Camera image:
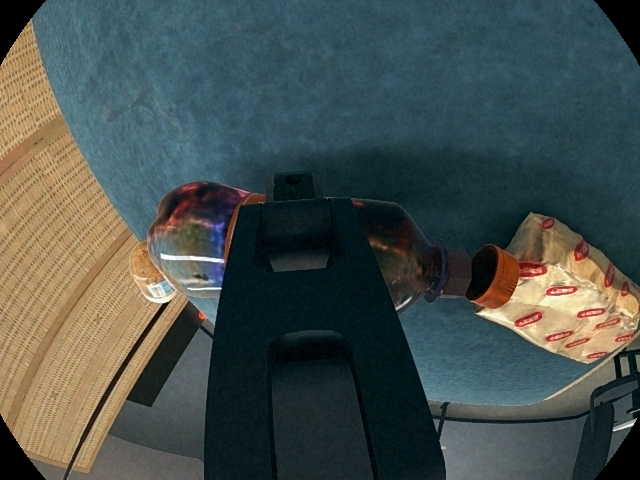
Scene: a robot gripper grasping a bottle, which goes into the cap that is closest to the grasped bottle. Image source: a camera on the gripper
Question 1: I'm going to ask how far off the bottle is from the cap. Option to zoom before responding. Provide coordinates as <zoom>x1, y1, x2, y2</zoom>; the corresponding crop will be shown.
<zoom>330, 210, 510, 390</zoom>
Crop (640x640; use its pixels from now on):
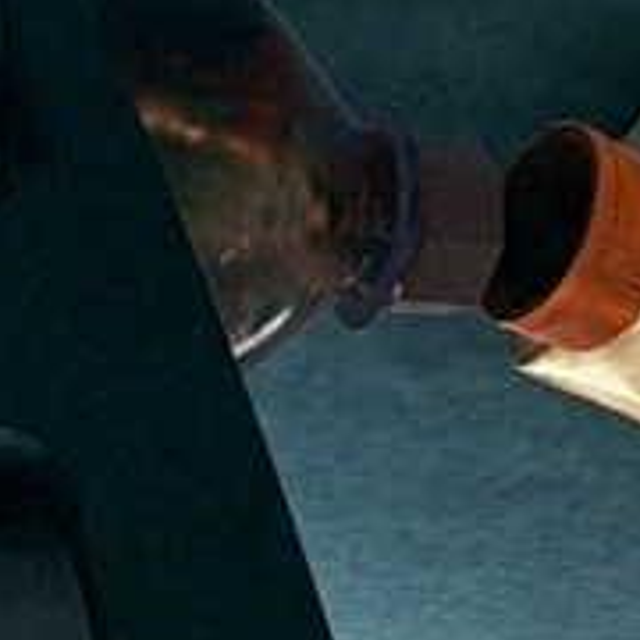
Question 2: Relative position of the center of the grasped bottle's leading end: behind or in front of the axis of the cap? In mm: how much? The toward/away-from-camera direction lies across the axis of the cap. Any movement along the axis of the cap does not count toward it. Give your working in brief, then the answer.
Leading end at (463, 229), cap at (533, 220)
Gap along the axis ≈ 8.4 mm
Pushed straight in, it lands at (507, 249)
Its miss has a component of 12.0 px away from the viewer
Scale that way ≈ 3.28 px/mm
Offset = 12.0 / 3.28 = 3.7 mm
So: 3.7 mm behind
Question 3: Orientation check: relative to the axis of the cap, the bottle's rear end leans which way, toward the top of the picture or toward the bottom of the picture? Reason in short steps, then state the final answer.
Leading end at (463, 229)
30 mm back along its center line: (270, 206)
If it were straight, that would be at (284, 150)
The difference has a component of 56.8 px toward the bottom of the picture
At about 7.37 px/mm, that's 56.8 / 7.37 = 7.7 mm
Its rear end leans asin(7.7 / 30) = 15° that way, so its leading end points toward the top of the picture
So: down
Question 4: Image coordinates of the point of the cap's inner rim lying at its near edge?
(578, 239)
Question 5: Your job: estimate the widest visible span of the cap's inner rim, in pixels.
188
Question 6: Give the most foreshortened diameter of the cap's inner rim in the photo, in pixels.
89
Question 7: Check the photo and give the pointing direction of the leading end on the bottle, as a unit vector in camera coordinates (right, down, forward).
[0.99, 0.13, -0.09]
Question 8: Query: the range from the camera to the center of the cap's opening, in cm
13.5 cm
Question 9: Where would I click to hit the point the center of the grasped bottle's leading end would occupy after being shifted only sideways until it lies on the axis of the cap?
(488, 199)
